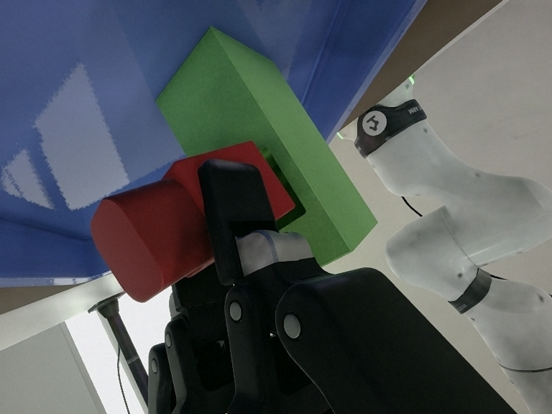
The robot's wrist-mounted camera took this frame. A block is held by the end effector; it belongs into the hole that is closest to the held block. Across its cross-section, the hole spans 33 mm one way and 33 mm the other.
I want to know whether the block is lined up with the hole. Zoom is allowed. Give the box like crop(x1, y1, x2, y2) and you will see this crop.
crop(110, 50, 410, 350)
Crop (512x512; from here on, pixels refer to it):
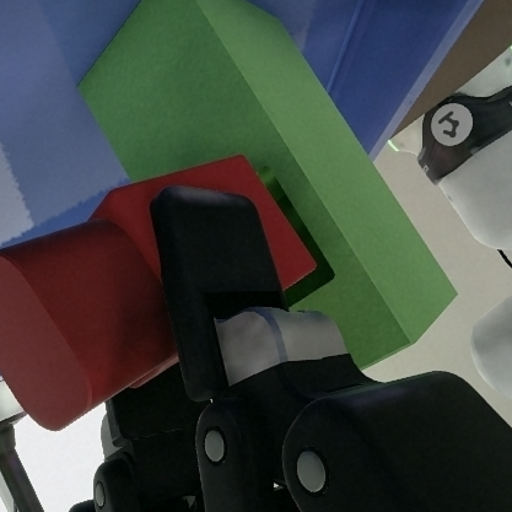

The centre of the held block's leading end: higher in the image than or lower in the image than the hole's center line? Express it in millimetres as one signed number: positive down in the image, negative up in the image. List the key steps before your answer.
Leading end at (241, 241), hole at (254, 254)
Gap along the axis ≈ 5.5 mm
Pushed straight in, it lands at (253, 238)
Its miss has a component of 15.2 px up in the image
Scale that way ≈ 3.87 px/mm
Offset = 15.2 / 3.87 = 3.9 mm
Answer: -3.9

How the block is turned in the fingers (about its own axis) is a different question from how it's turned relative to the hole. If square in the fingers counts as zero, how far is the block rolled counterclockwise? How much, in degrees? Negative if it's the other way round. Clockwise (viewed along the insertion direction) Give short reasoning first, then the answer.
Across its leading end, its midline runs from (206, 188) to (276, 294)
Square in the fingers, that would run from (206, 189) to (277, 294)
So it's rolled about 1° clockwise
Answer: -1

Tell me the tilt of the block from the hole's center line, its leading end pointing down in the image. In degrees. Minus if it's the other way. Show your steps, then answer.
Leading end at (241, 241)
50 mm back along its center line: (61, 329)
If it were straight, that would be at (69, 275)
The difference has a component of 52.1 px down in the image
At about 6.01 px/mm, that's 52.1 / 6.01 = 8.7 mm
Its tail end leans asin(8.7 / 50) = 10° that way, so its leading end points up in the image
Answer: -10

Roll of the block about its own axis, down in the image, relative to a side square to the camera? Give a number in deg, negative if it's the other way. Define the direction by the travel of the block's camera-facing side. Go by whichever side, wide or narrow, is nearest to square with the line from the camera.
-10

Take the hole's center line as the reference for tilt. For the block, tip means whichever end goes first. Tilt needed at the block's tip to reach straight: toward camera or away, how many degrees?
Away, 8°

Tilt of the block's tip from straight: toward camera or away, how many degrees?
Toward, 8°

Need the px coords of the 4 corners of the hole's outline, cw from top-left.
(184, 234), (266, 163), (337, 276), (244, 337)

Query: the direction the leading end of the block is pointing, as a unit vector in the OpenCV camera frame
[0.55, -0.34, 0.76]

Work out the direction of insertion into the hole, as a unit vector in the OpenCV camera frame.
[0.48, -0.15, 0.86]

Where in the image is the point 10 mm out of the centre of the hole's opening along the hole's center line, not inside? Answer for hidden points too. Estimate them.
(232, 259)
